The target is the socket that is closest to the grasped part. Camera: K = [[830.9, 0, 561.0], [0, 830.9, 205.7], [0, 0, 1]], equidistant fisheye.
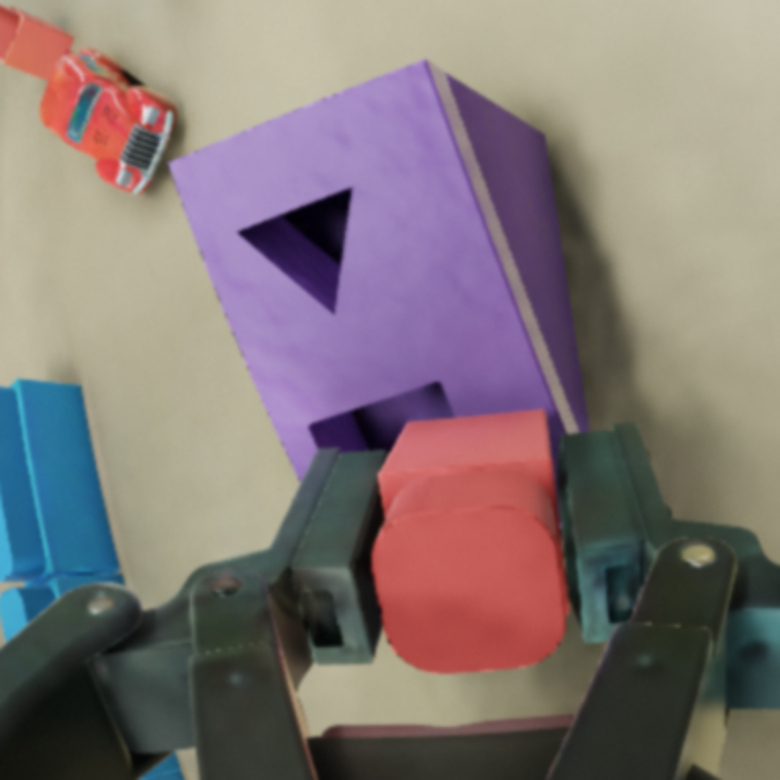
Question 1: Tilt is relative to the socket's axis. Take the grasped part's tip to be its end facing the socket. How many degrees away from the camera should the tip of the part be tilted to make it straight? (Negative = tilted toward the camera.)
-7°
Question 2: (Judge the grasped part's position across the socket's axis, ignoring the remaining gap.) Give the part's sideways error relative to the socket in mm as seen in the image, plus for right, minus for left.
+19 mm
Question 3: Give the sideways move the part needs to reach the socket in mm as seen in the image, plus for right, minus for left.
-19 mm
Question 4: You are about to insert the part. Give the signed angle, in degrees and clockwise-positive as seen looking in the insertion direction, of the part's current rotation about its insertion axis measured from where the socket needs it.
+14°
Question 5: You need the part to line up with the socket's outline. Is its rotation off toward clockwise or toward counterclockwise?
It's off toward clockwise.
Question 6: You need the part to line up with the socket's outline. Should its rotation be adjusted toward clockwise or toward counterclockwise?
It should be adjusted toward counterclockwise.
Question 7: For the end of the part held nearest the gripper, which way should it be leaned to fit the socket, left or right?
right
